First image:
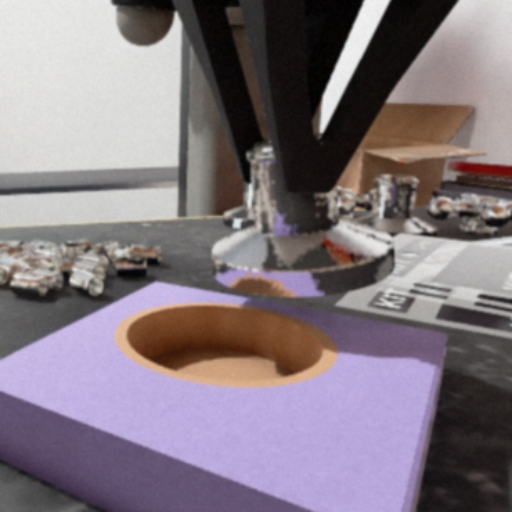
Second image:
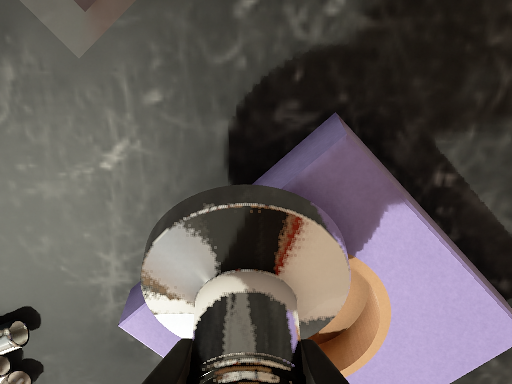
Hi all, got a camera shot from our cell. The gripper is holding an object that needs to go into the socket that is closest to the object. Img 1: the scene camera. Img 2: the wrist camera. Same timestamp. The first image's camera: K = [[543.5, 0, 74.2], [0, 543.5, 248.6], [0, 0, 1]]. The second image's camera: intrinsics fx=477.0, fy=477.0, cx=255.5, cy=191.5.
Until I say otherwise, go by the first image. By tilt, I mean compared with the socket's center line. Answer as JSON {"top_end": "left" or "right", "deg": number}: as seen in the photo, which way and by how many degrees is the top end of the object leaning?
{"top_end": "left", "deg": 7}
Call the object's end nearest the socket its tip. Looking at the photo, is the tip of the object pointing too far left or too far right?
It's pointing too far right.
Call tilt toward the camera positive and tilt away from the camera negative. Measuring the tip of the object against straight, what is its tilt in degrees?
-4°
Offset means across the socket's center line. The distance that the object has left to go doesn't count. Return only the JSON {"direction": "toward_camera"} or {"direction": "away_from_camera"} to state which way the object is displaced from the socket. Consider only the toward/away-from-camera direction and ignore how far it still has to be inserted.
{"direction": "away_from_camera"}
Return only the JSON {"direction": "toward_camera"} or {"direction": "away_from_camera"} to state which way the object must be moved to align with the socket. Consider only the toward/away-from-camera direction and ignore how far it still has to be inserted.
{"direction": "toward_camera"}
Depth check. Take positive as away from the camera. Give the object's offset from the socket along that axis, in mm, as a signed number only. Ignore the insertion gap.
+31.7
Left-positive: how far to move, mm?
22.4 mm
